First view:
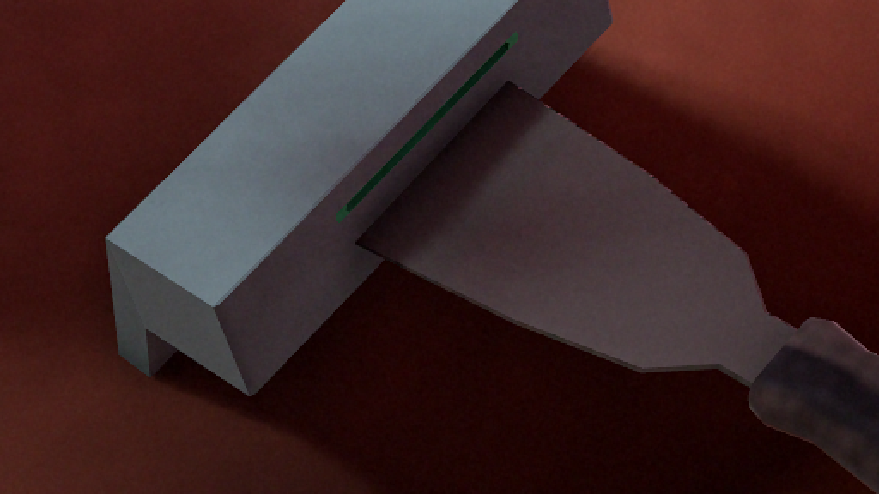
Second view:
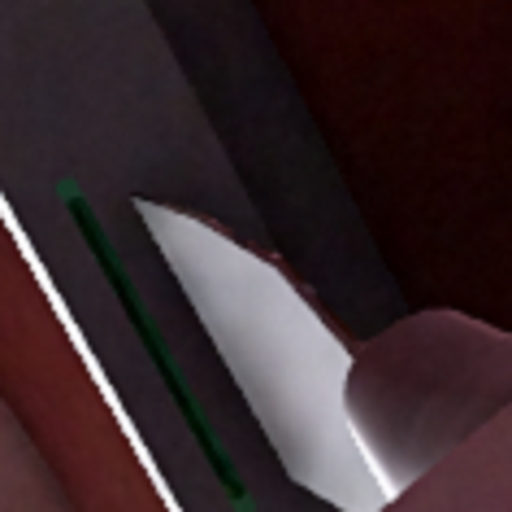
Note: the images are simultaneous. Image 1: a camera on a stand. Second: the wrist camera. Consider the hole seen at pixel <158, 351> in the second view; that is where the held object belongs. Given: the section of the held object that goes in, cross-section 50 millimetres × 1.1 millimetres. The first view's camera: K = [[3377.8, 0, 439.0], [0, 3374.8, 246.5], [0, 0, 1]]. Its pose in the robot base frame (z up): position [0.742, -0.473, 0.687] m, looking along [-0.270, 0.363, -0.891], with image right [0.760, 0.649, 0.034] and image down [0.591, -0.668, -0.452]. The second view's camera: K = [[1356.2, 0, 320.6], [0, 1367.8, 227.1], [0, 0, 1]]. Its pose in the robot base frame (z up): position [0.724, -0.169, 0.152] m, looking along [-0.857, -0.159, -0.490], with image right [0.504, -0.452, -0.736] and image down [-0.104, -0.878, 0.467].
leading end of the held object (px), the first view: [433, 161]
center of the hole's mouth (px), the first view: [428, 125]
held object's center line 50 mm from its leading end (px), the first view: [619, 269]
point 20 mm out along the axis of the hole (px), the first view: [501, 168]
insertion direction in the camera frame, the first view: [-0.74, -0.45, 0.50]
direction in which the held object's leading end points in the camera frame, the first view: [-0.75, -0.44, 0.50]
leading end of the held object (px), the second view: [216, 338]
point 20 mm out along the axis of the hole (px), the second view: [183, 368]
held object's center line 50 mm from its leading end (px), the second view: [307, 382]
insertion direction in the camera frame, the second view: [-0.28, -0.03, 0.96]
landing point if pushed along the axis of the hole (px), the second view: [214, 337]
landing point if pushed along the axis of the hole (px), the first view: [427, 158]

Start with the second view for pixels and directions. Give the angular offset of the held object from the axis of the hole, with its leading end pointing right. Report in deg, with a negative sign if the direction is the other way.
0.0

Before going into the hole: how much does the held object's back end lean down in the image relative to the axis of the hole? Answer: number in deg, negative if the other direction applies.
-0.4

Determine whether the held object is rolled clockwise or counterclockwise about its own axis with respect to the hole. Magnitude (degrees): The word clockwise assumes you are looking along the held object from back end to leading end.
counterclockwise, 0.8 deg

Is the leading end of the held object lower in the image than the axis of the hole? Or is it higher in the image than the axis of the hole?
higher

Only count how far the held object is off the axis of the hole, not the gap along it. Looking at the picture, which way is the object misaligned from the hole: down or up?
Up

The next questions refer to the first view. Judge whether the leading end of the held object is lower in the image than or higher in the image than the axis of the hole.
lower

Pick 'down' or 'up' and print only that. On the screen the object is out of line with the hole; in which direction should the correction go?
up
